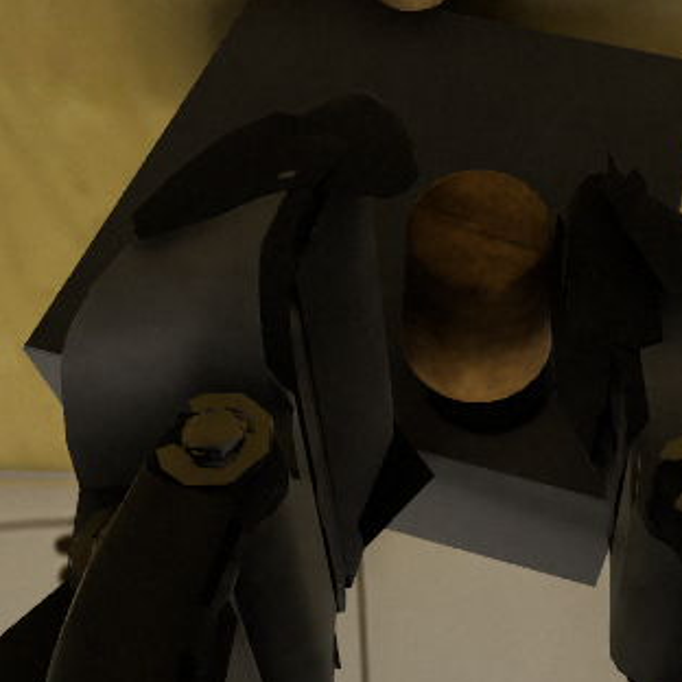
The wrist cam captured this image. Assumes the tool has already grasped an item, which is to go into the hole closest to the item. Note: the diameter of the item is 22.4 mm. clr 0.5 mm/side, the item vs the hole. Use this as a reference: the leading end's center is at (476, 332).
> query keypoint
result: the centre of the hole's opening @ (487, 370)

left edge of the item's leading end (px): (400, 329)
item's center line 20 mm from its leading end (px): (478, 267)
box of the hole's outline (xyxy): [418, 312, 556, 434]
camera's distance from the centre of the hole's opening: 16.8 cm
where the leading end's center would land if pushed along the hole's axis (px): (474, 401)
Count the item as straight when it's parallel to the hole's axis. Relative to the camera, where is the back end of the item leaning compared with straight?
Toward the camera
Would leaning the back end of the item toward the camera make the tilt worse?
Yes
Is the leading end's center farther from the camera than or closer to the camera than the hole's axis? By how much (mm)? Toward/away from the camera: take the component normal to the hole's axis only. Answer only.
5.9 mm closer
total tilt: 6.3°
